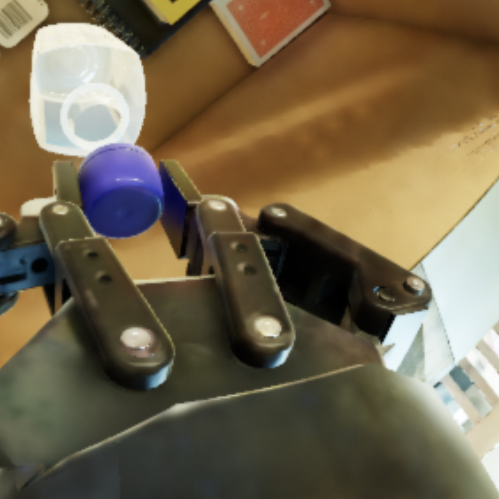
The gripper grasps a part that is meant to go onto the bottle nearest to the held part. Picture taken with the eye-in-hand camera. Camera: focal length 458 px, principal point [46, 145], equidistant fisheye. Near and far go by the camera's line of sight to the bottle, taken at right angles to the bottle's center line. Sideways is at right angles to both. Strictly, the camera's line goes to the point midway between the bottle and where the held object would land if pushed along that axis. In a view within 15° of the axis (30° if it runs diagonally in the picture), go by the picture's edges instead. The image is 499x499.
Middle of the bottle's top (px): [99, 129]

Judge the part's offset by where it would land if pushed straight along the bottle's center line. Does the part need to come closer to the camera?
Yes.
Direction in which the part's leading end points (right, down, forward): [-0.01, -0.58, 0.82]

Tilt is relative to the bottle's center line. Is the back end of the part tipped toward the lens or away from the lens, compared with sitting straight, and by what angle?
Away from the lens, 14°

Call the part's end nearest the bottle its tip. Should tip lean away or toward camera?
away
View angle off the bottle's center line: 20 deg
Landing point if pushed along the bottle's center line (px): [105, 144]
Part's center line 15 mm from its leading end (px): [121, 199]
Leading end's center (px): [116, 173]
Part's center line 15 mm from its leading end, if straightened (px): [122, 190]

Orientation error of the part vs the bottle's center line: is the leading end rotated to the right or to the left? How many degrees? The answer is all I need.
Right, 6 deg

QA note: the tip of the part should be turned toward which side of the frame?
Left
